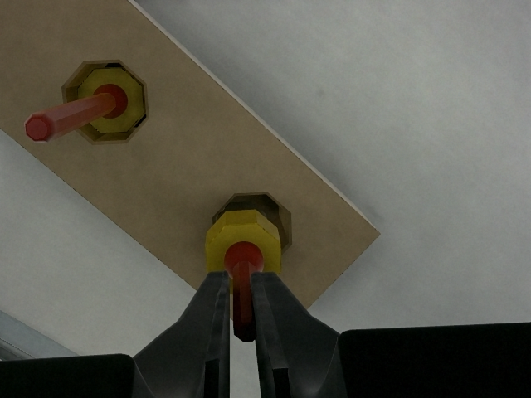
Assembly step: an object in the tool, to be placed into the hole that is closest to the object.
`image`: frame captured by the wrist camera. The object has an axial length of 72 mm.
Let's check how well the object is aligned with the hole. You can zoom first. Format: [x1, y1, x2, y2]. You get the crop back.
[110, 130, 300, 320]
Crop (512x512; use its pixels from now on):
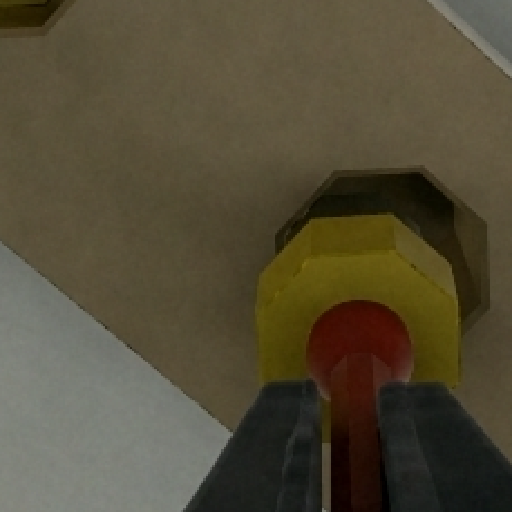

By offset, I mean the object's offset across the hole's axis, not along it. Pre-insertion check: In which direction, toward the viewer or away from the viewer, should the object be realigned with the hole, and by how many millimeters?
Away from the viewer, 3.1 mm

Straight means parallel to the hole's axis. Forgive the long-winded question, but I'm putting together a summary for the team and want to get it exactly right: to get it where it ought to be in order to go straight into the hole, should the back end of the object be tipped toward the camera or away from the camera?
Toward

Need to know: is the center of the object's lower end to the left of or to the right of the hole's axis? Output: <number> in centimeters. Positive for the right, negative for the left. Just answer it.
-0.32

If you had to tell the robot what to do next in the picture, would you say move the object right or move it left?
I'd say move it right.

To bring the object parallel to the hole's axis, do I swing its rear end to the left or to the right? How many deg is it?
right, 1 deg

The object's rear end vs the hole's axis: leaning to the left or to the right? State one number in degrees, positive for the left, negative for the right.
1
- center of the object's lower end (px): (354,256)
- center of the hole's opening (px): (383,271)
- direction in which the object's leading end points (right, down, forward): [-0.05, -0.28, 0.96]
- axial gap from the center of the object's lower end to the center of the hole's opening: 0.23 cm
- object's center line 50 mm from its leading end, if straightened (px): (371,399)
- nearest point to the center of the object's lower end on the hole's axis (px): (384,276)
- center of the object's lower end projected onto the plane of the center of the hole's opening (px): (354,251)
